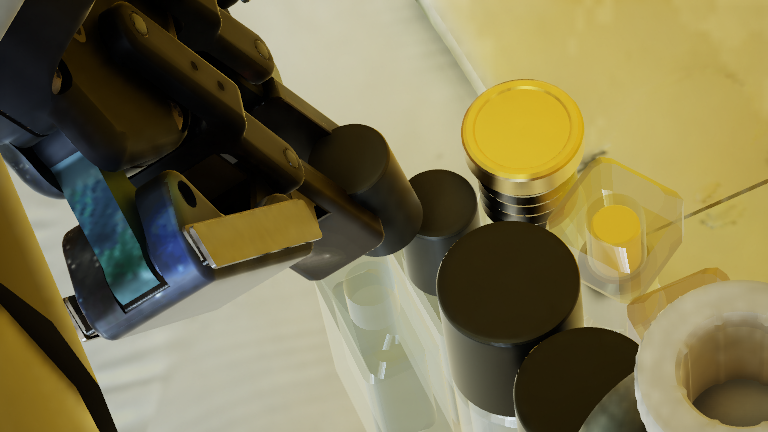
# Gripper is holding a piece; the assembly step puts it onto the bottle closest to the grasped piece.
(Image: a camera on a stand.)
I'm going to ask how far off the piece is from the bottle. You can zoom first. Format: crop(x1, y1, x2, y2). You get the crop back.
crop(260, 180, 490, 410)
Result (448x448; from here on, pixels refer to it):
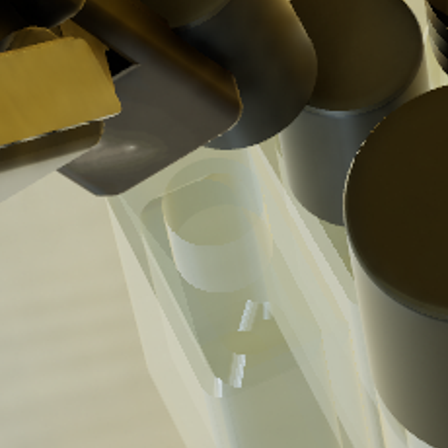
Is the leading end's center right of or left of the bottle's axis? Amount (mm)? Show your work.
Leading end at (239, 79), bottle at (213, 201)
Gap along the axis ≈ 20.1 mm
Pushed straight on, it lands at (256, 165)
Its miss has a component of 49.9 px right
Scale that way ≈ 8.25 px/mm
Offset = 49.9 / 8.25 = 6.0 mm
=> right, 6.0 mm
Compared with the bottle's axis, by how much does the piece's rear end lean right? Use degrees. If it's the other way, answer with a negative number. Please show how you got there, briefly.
Leading end at (239, 79)
10 mm back along its center line: (214, 36)
If it were straight, that would be at (230, 34)
The difference has a component of 16.0 px left
At about 8.57 px/mm, that's 16.0 / 8.57 = 1.9 mm
Its rear end leans asin(1.9 / 10) = 11° that way, so its leading end points right
=> -11
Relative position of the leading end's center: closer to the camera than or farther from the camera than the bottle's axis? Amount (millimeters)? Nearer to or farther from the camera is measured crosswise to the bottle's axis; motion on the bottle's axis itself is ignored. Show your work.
Leading end at (239, 79), bottle at (213, 201)
Gap along the axis ≈ 20.1 mm
Pushed straight on, it lands at (256, 165)
Its miss has a component of 26.7 px farther from the camera
Scale that way ≈ 7.07 px/mm
Offset = 26.7 / 7.07 = 3.8 mm
=> farther, 3.8 mm
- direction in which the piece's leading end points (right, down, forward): [0.29, 0.50, 0.82]
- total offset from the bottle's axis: 7.1 mm
